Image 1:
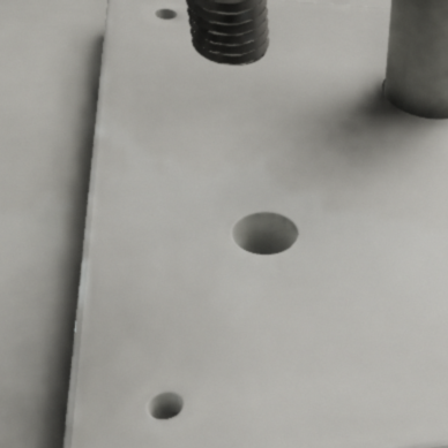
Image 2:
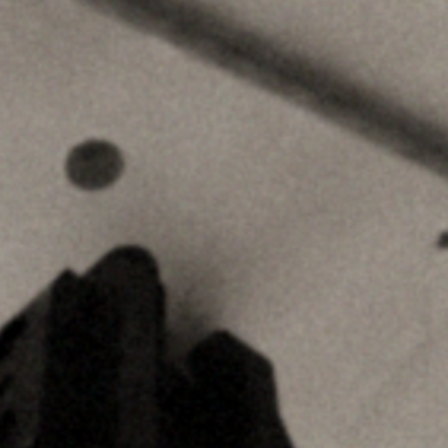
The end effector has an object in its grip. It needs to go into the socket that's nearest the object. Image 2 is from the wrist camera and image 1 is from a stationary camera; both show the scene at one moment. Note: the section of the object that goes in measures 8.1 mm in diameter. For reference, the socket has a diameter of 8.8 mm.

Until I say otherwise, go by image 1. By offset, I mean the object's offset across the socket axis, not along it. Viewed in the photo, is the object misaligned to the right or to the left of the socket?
Left

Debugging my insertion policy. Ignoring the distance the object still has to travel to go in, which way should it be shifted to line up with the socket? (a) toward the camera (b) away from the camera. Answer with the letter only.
b

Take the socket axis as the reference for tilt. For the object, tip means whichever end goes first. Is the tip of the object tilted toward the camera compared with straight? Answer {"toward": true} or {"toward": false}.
{"toward": false}

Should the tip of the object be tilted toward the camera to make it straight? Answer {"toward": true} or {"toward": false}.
{"toward": true}

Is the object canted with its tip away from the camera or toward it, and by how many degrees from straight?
Tip away from the camera, 7°
